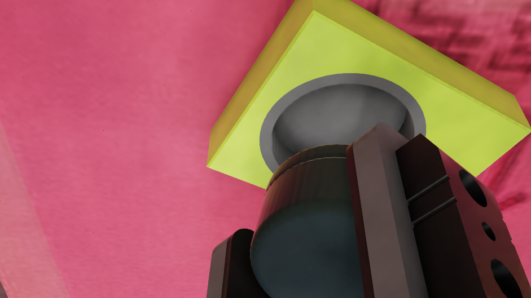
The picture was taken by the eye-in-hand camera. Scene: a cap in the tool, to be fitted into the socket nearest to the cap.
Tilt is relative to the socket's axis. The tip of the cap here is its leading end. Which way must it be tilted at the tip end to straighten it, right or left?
left
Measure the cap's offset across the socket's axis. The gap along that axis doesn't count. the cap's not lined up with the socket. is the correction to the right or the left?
to the right
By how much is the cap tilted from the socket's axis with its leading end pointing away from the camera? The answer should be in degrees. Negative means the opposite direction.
+12
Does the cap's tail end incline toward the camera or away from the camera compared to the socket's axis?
toward
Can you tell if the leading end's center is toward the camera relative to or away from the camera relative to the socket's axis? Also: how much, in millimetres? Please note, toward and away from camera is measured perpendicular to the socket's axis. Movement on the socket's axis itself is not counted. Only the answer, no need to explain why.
toward, 8 mm
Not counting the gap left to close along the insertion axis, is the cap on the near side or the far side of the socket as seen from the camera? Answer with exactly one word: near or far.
near
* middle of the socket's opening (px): [342, 141]
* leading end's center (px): [342, 209]
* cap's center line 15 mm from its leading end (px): [335, 262]
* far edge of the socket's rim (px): [348, 189]
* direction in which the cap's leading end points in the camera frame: [0.17, -0.58, 0.79]
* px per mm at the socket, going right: 4.0
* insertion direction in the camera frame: [-0.02, -0.72, 0.69]
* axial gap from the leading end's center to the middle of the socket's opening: 28 mm
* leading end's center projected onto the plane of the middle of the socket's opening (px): [331, 118]
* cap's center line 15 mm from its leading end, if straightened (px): [350, 272]
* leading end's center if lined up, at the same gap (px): [354, 231]
